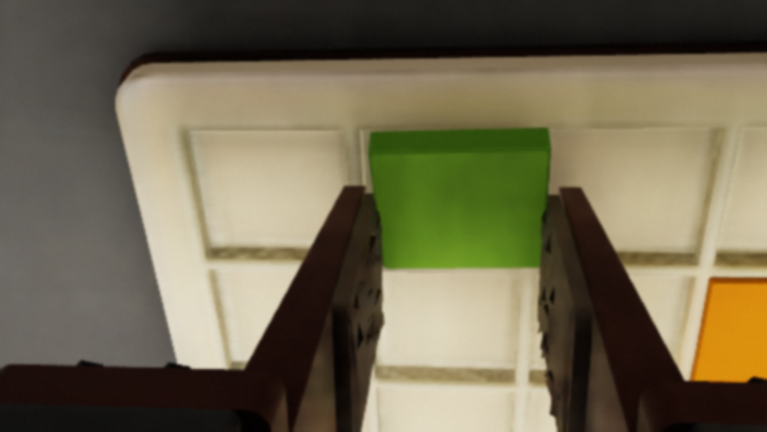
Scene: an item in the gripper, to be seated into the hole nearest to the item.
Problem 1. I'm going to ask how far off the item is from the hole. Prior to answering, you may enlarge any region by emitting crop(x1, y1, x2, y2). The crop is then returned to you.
crop(300, 0, 660, 360)
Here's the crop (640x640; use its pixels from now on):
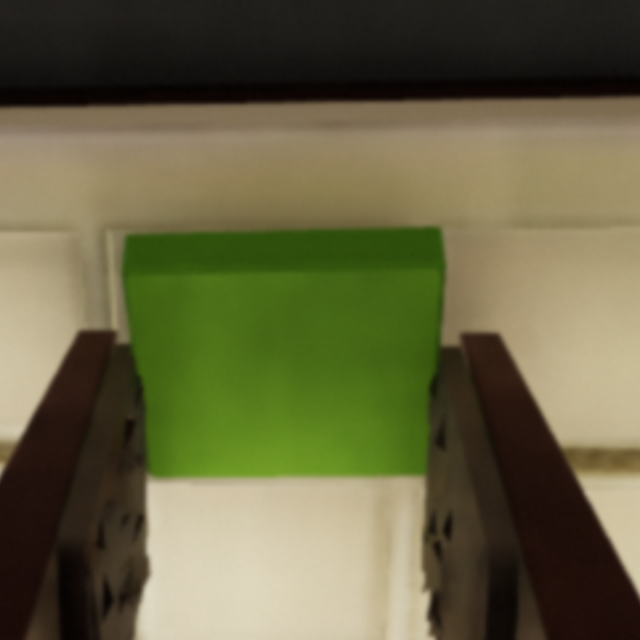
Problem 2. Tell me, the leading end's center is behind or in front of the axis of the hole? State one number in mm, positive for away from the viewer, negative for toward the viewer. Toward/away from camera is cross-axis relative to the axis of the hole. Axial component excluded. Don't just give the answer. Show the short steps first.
Leading end at (285, 343), hole at (256, 353)
Gap along the axis ≈ 5.1 mm
Pushed straight in, it lands at (287, 312)
Its miss has a component of 43.2 px toward the viewer
Scale that way ≈ 9.22 px/mm
Offset = 43.2 / 9.22 = 4.7 mm
=> -4.7
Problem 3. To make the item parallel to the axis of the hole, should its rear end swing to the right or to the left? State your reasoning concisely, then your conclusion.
Leading end at (285, 343)
10 mm back along its center line: (285, 428)
If it were straight, that would be at (281, 409)
The difference has a component of 4.6 px to the right
At about 12.06 px/mm, that's 4.6 / 12.06 = 0.4 mm
Its rear end leans asin(0.4 / 10) = 2° that way, so its leading end points to the left
=> left
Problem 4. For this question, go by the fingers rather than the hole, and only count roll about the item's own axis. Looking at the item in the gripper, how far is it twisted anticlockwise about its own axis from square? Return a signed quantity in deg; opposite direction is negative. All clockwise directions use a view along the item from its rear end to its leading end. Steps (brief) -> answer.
Across its leading end, its midline runs from (138, 345) to (435, 341)
Square in the fingers, that would run from (137, 342) to (435, 344)
So it's rolled about 2° anticlockwise
=> +2
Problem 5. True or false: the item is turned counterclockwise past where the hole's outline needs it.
True
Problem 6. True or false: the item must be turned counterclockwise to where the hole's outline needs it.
False
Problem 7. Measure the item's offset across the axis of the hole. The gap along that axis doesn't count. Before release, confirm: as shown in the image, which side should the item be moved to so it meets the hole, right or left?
Left
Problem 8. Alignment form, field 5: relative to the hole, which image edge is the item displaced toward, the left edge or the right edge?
Right edge
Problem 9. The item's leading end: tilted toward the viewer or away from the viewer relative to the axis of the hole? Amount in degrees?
toward, 12°
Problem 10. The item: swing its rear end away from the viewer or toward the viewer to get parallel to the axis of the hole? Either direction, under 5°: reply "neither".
toward
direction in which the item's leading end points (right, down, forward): [0.06, -0.72, 0.69]
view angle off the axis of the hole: 34°
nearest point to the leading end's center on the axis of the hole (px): (253, 385)
